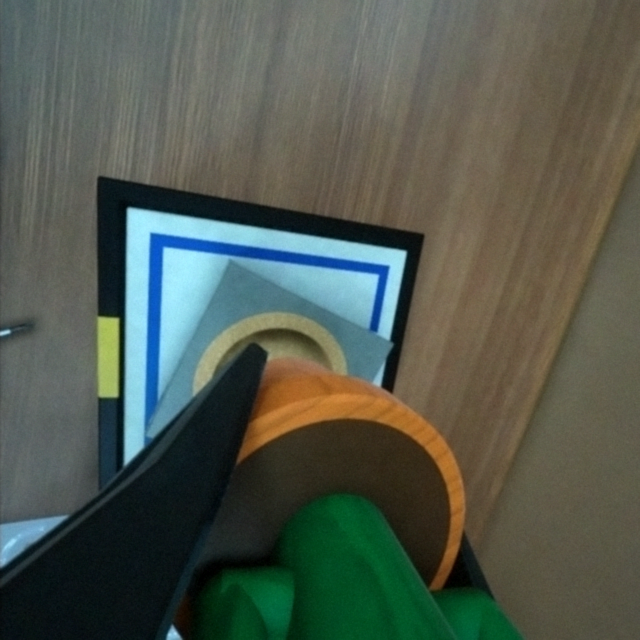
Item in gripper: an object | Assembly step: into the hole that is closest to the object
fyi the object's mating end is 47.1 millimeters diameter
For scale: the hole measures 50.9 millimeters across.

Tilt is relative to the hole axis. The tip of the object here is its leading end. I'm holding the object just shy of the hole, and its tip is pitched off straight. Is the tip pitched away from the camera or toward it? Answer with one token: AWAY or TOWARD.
AWAY
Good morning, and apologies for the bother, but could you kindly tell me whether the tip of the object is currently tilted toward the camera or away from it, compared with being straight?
Away
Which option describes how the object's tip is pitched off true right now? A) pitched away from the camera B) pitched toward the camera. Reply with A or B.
A
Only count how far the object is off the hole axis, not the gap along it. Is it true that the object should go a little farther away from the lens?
No
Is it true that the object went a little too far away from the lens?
Yes
